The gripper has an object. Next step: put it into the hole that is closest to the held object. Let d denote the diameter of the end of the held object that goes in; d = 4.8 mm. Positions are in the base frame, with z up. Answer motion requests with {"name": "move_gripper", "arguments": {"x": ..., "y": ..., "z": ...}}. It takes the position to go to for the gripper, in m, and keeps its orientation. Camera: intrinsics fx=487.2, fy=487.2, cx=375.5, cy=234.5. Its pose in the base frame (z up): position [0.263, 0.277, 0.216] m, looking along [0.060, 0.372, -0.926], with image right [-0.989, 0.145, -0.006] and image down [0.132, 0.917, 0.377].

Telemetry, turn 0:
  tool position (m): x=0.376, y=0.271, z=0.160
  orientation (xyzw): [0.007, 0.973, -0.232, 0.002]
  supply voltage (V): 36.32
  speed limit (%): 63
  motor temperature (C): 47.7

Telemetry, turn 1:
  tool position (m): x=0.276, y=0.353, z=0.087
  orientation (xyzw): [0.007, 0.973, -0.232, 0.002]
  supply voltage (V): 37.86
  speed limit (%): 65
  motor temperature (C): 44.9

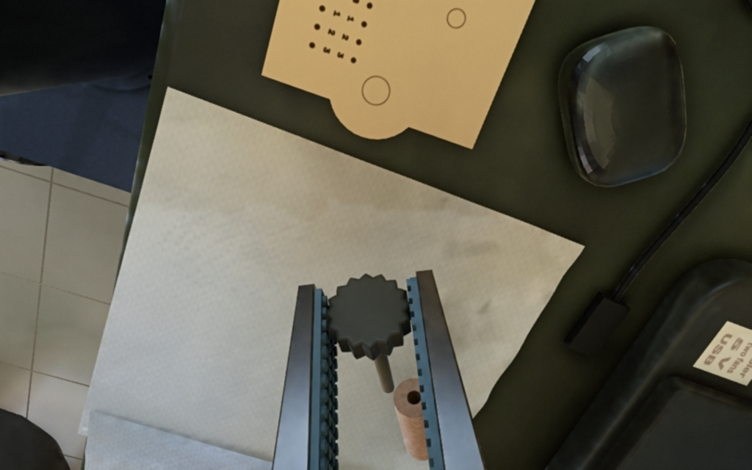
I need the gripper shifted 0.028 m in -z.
{"name": "move_gripper", "arguments": {"x": 0.276, "y": 0.353, "z": 0.059}}
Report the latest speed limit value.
65%
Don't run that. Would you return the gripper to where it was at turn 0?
{"name": "move_gripper", "arguments": {"x": 0.376, "y": 0.271, "z": 0.160}}
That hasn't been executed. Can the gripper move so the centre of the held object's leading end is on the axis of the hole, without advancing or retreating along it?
{"name": "move_gripper", "arguments": {"x": 0.267, "y": 0.351, "z": 0.082}}
